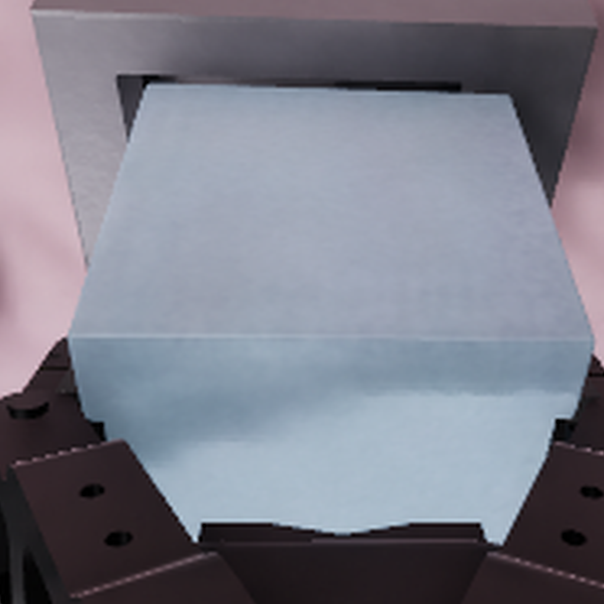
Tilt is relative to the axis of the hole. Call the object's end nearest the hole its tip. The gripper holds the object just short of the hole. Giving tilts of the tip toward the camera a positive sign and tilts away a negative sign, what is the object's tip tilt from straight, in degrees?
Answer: -8°
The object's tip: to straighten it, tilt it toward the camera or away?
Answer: Toward, by 8°.
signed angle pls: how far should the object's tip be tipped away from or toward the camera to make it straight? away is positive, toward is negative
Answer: -8°
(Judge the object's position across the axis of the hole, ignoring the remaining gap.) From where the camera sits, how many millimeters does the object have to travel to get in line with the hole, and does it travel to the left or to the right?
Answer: 5.2 mm, to the left
